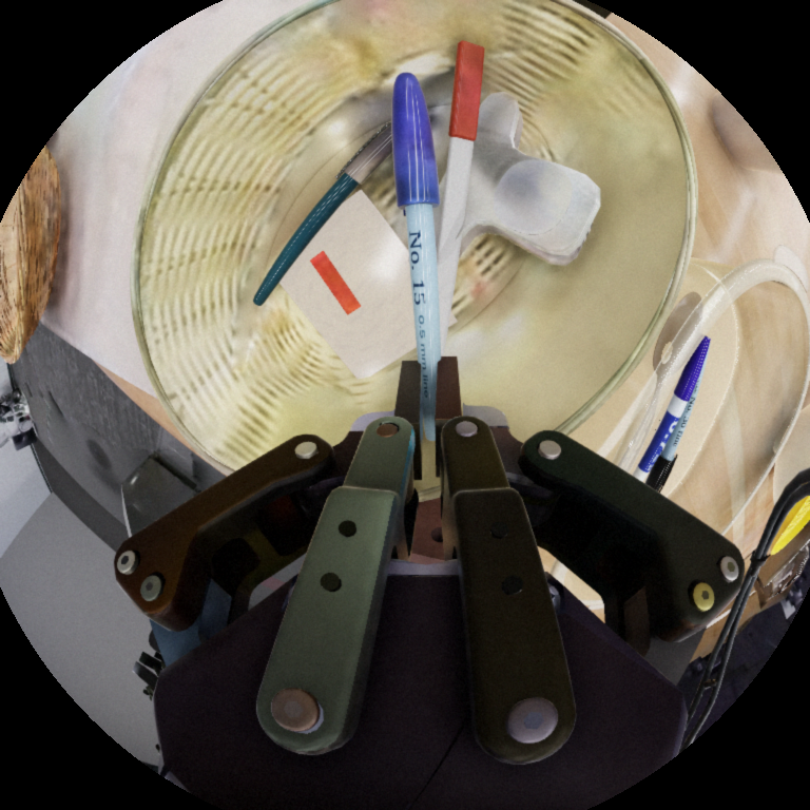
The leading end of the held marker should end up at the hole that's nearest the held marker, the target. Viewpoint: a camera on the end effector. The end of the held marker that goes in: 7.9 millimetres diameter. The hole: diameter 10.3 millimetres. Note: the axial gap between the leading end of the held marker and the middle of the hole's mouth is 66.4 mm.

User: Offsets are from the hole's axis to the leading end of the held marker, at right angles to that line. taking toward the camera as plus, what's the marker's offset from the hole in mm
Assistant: +2.7 mm

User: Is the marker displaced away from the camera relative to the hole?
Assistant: No

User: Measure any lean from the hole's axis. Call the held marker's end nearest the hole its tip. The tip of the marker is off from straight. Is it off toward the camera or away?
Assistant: toward
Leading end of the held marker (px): (432, 438)
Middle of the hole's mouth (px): (440, 534)
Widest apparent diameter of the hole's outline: 19 px
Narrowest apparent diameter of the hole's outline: 15 px
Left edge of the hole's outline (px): (430, 533)
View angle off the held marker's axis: 58°
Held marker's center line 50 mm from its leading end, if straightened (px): (439, 310)
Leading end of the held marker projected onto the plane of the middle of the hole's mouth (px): (425, 537)
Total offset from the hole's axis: 8.3 mm
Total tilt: 6°
